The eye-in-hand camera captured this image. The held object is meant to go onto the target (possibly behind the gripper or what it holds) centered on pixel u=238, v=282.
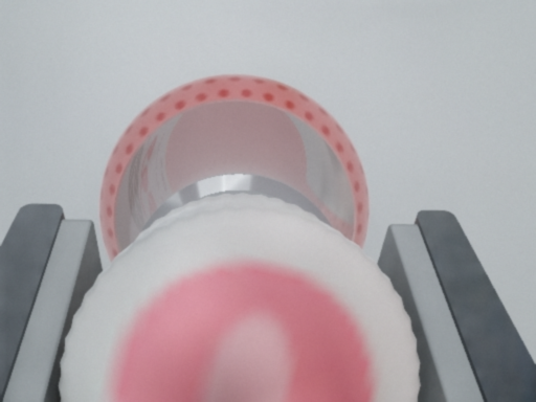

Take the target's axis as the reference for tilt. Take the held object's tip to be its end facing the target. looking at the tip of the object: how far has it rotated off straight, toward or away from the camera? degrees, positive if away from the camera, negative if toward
+6°
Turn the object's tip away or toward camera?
toward
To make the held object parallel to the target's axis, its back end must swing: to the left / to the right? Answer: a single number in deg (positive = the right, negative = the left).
-1
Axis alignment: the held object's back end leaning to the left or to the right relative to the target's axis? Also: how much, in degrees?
Right, 1°
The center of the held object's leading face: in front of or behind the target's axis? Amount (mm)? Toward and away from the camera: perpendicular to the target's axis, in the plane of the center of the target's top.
Behind, 0.2 mm
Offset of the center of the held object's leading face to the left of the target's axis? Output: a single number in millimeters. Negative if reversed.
0.2
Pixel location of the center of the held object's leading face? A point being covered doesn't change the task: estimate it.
(239, 328)
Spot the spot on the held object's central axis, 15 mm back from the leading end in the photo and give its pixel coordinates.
(244, 379)
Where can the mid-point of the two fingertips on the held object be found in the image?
(241, 272)
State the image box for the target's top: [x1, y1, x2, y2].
[128, 174, 347, 384]
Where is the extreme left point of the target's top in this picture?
(127, 288)
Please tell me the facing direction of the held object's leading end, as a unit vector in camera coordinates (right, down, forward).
[-0.08, -0.06, 0.99]
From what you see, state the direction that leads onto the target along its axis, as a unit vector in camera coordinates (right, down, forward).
[-0.07, -0.17, 0.98]
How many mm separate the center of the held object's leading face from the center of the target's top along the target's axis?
15.5 mm
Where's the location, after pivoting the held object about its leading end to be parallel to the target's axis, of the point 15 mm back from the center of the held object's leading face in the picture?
(241, 397)
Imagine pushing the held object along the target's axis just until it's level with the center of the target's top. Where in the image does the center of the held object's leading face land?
(237, 284)
